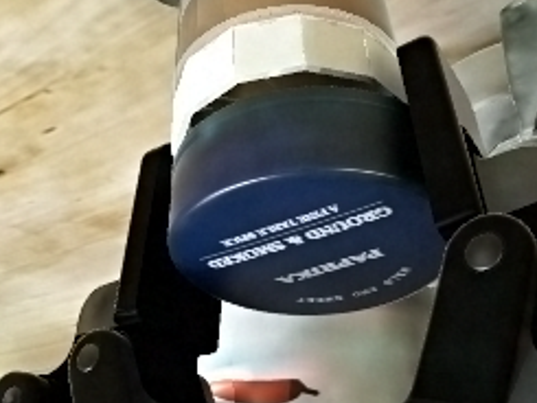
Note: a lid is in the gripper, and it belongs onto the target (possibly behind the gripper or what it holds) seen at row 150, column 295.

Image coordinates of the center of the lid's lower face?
x=314, y=181
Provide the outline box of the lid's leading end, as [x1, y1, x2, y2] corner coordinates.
[172, 85, 455, 250]
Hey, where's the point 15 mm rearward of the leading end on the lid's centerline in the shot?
x=317, y=252
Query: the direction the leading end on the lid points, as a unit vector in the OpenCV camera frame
[0.02, -0.69, 0.73]
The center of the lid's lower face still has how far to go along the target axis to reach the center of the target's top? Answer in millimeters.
6 mm
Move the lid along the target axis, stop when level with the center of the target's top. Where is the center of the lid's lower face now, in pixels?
x=311, y=155
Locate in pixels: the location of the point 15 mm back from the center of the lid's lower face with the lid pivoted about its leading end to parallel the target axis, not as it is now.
x=322, y=252
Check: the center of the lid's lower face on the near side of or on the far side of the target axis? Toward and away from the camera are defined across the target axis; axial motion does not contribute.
far side
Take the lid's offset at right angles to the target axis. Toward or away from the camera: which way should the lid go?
Toward the camera
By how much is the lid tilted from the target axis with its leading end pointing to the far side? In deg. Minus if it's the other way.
0
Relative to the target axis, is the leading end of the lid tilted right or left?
right
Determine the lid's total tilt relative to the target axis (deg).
3°
